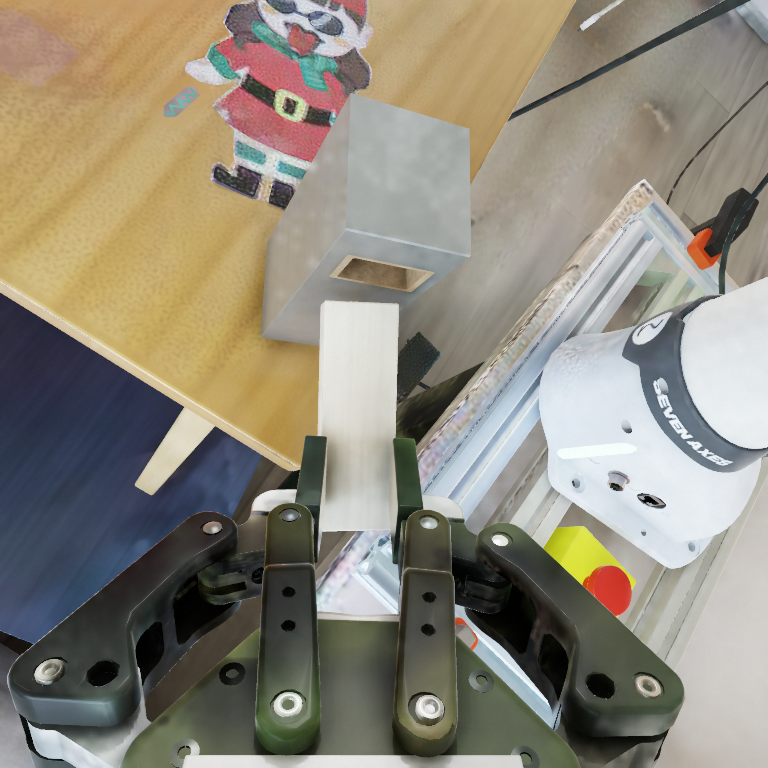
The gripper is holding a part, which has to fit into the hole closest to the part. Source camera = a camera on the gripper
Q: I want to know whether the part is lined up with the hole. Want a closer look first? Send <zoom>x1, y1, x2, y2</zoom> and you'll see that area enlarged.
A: <zoom>150, 220, 510, 580</zoom>
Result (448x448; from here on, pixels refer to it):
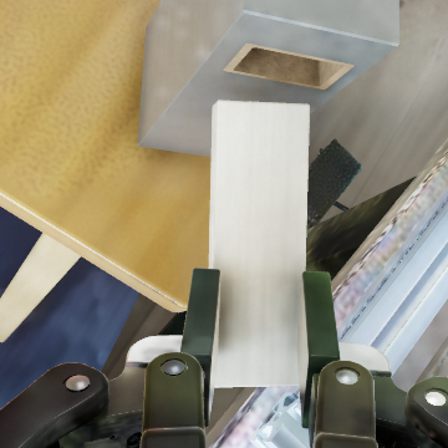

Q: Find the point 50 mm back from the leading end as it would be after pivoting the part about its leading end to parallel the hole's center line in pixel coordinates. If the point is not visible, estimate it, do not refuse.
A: (254, 289)

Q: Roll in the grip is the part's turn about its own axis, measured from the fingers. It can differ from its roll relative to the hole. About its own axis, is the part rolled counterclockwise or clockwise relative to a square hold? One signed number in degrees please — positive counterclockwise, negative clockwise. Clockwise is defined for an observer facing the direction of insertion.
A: -7

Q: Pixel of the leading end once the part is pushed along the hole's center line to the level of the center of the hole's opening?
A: (261, 78)

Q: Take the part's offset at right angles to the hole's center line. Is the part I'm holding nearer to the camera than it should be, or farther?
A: It's farther than it should be.

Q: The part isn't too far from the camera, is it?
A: Yes, it is.

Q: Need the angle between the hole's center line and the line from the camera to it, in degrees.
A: 66 deg

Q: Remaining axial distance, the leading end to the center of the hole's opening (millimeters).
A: 7.4 mm

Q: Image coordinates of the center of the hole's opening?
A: (288, 67)

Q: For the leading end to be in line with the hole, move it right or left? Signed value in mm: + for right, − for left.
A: 7.2

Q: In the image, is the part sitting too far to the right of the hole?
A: No

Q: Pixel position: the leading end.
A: (260, 104)

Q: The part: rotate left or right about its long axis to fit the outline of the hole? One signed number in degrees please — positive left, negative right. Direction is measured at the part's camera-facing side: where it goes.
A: -12

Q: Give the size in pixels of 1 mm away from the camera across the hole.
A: 1.6

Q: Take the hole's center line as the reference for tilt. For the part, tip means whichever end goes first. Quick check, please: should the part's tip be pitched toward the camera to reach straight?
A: No

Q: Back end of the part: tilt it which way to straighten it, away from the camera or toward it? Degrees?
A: Toward the camera, 16°

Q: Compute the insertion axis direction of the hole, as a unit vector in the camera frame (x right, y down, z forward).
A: [0.02, -0.97, 0.25]

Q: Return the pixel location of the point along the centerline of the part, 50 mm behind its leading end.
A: (255, 289)
